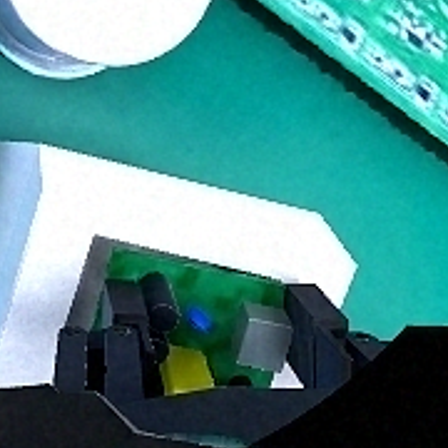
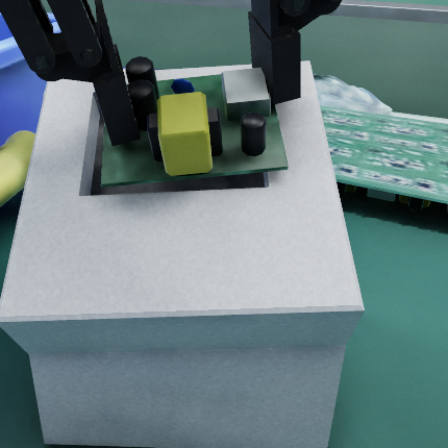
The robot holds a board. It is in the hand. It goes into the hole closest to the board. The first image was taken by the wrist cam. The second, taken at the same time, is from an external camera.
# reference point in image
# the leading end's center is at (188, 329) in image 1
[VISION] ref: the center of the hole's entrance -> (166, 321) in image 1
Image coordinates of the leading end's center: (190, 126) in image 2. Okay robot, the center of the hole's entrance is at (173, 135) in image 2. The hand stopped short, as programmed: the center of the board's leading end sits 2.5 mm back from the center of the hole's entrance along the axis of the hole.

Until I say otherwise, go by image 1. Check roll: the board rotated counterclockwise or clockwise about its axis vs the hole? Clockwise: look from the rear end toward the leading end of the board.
counterclockwise

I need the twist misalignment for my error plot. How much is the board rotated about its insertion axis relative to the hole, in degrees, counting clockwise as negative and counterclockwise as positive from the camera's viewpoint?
3°

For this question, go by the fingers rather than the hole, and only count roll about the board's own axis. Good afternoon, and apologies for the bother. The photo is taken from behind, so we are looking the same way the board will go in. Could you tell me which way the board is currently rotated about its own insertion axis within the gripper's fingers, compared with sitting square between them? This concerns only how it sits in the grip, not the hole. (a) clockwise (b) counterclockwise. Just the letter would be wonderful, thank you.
a

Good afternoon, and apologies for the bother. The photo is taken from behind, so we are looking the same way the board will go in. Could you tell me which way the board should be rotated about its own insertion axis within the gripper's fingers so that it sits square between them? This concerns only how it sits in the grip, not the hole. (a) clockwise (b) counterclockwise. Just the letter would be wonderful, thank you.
b

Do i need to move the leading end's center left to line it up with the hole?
yes

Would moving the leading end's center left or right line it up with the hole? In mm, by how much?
left, 4.6 mm

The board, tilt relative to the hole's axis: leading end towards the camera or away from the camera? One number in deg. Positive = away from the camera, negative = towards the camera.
1

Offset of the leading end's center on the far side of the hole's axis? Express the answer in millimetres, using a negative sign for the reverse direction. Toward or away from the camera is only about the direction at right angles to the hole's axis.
1.9

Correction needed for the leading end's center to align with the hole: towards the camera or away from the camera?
towards

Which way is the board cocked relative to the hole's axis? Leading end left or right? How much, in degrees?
0°
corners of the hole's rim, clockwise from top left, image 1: (93, 234), (282, 280), (235, 404), (53, 361)
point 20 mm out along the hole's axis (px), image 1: (183, 380)
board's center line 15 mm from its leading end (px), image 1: (201, 372)
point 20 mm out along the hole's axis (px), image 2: (165, 85)
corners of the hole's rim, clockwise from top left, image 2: (93, 91), (256, 82), (269, 187), (78, 196)
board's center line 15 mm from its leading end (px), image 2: (185, 87)
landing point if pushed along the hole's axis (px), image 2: (190, 131)
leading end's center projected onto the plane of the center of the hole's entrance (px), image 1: (185, 322)
